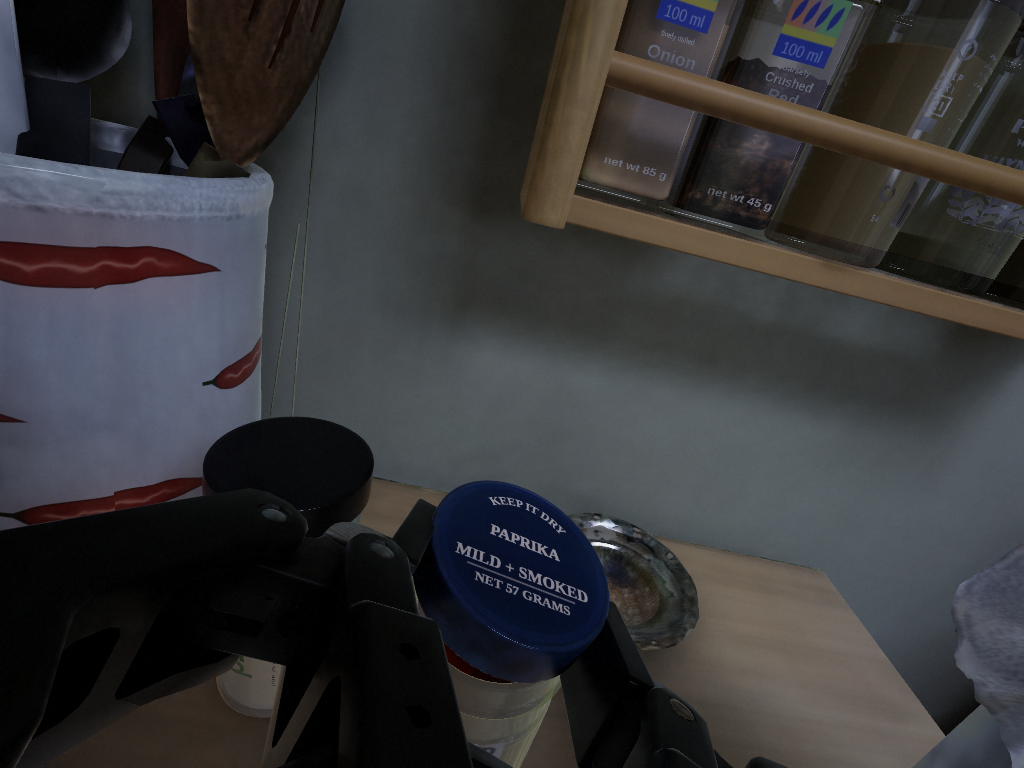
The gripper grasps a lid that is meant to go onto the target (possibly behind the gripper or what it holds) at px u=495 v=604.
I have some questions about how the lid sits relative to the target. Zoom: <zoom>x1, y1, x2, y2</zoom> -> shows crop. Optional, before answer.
<zoom>330, 380, 690, 740</zoom>
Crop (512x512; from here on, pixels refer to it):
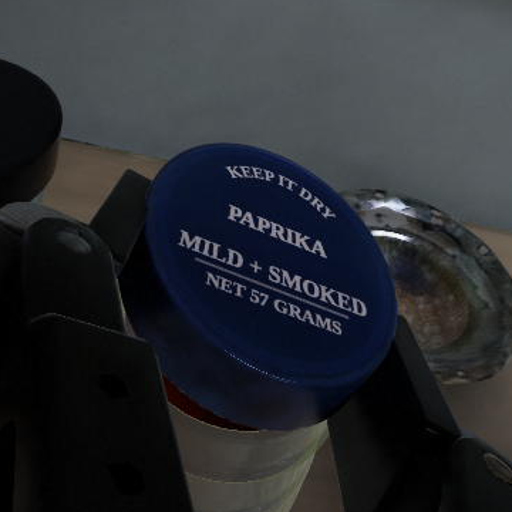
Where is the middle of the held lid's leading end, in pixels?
(246, 287)
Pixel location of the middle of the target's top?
(235, 318)
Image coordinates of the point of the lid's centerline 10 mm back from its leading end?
(270, 253)
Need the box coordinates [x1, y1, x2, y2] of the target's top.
[113, 228, 349, 443]
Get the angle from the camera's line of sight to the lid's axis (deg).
45
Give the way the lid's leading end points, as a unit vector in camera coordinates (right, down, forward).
[-0.44, 0.79, 0.43]
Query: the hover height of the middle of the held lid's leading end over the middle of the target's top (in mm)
7.7
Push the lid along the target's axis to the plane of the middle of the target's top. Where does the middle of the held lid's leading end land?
(237, 315)
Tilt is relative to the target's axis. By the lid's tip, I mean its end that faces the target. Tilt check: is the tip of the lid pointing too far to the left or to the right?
left
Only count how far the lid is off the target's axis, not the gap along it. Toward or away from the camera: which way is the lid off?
Away from the camera
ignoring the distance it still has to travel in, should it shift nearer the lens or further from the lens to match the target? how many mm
nearer the lens, 0.9 mm
